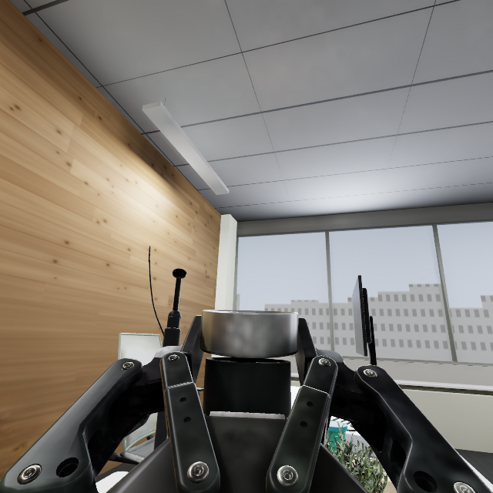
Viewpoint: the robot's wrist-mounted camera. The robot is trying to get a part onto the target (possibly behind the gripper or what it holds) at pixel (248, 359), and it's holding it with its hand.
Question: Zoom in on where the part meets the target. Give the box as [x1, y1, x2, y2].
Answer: [180, 260, 330, 410]
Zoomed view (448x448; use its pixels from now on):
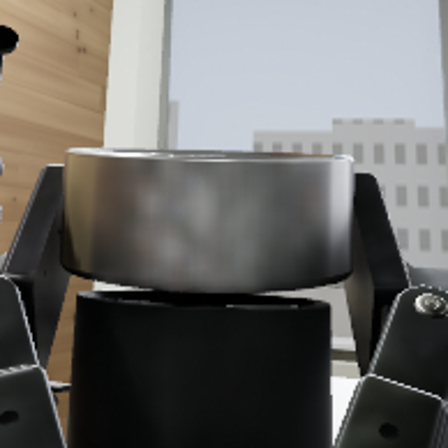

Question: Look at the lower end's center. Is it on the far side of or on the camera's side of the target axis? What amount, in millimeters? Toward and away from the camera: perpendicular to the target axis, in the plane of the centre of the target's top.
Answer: Hard to tell from this view: probably between 16 mm to the camera's side and 14 mm to the far side. A closer look or another angle would help.

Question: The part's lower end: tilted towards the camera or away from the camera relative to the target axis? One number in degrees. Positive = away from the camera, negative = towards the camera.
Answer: 6

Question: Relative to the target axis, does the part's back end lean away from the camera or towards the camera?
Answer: Towards

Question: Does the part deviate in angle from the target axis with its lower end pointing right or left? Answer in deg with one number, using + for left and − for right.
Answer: -1

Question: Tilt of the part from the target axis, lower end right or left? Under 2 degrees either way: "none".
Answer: none
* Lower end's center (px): (206, 269)
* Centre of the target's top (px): (203, 297)
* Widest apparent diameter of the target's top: 255 px
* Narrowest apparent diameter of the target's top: 16 px
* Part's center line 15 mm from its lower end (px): (208, 188)
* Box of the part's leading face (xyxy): [59, 249, 353, 295]
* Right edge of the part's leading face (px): (353, 273)
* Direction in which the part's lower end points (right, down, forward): [-0.03, 0.98, -0.19]
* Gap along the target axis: 5 mm
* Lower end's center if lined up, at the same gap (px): (204, 268)
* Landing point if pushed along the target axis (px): (205, 297)
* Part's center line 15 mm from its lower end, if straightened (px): (209, 188)
